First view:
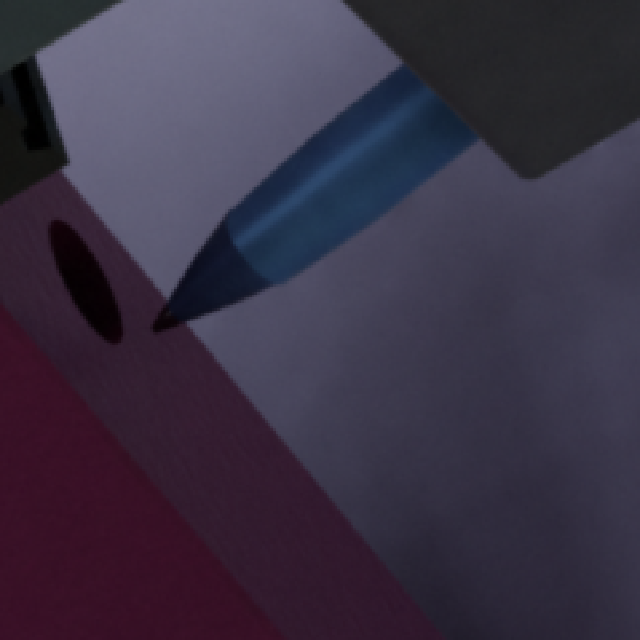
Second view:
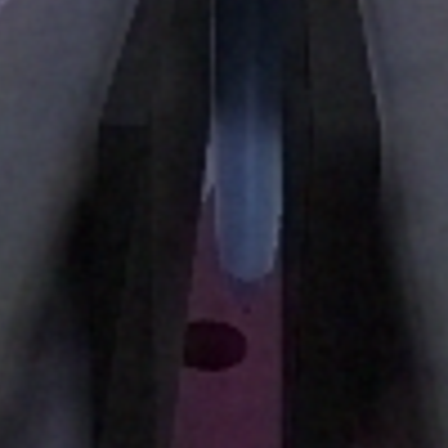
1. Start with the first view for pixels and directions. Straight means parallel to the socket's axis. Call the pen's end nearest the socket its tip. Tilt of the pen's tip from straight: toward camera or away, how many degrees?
Away, 7°
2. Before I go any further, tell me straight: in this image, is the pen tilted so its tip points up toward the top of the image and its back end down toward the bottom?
No
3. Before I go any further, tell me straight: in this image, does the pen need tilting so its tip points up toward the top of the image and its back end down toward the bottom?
Yes
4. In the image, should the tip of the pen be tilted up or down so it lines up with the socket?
up
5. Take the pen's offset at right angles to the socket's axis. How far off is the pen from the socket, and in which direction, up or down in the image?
4.8 mm down
